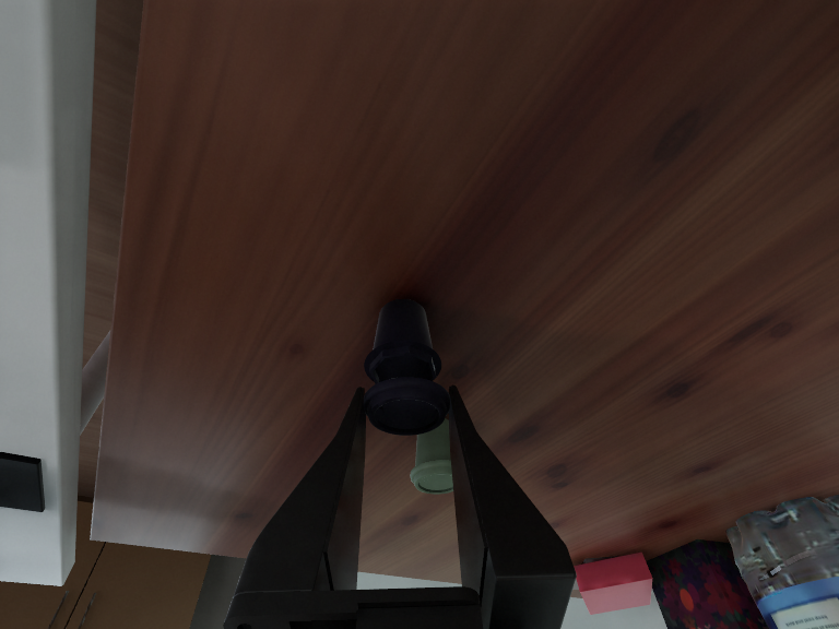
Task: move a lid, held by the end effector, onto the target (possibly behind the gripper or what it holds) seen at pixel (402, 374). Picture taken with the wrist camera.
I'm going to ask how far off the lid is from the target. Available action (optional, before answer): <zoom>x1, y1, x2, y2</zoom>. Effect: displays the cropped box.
<zoom>330, 290, 470, 430</zoom>
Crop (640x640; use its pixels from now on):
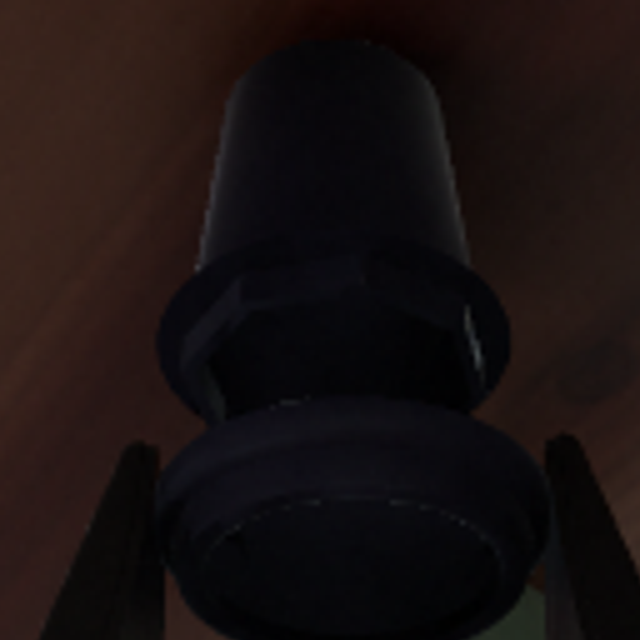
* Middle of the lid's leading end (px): [352, 510]
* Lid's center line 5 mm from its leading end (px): [352, 559]
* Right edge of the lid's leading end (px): [552, 508]
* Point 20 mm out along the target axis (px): [334, 559]
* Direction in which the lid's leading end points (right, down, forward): [-0.02, -0.73, 0.69]
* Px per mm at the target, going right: 10.1
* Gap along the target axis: 18 mm
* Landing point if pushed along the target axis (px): [350, 351]
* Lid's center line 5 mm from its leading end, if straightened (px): [353, 558]
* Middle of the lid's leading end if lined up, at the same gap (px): [334, 542]
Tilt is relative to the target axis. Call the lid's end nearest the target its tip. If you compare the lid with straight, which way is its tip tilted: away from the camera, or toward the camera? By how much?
Toward the camera, 3 degrees
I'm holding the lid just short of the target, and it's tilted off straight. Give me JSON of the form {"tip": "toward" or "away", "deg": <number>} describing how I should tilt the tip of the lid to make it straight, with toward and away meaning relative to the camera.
{"tip": "away", "deg": 3}
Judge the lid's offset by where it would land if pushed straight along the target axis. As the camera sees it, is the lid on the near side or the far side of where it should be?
the near side
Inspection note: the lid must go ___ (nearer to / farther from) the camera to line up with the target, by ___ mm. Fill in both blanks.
Farther from, 5 mm
